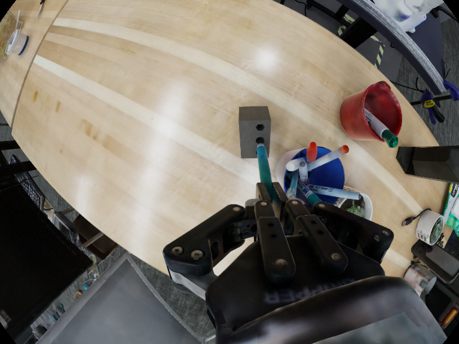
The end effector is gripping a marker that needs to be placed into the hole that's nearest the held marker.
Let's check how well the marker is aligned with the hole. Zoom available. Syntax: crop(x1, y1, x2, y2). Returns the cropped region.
crop(210, 100, 310, 200)
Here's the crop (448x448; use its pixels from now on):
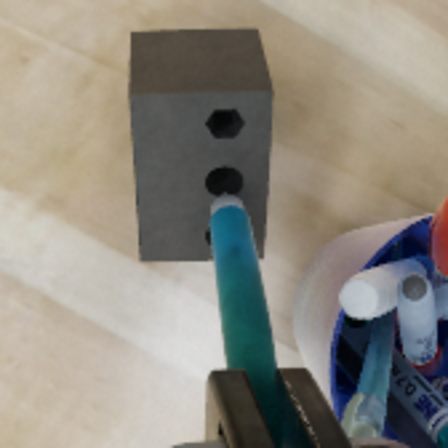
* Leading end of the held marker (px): (225, 194)
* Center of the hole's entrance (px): (224, 182)
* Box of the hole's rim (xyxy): [205, 166, 243, 197]
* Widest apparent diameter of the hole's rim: 39 px
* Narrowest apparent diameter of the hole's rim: 31 px
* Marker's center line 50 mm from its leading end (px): (243, 306)
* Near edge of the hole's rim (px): (222, 166)
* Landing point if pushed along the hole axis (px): (224, 191)

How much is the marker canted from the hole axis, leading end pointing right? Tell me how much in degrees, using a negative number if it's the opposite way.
-2

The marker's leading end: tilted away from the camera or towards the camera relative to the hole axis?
Away

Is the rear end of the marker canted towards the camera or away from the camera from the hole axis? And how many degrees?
Towards, 7°

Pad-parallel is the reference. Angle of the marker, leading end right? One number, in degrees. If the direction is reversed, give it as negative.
3

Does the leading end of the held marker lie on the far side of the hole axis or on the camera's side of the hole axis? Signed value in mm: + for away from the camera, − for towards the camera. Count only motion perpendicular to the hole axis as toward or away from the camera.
3

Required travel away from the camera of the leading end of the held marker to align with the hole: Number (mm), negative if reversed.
-3
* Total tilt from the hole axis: 7°
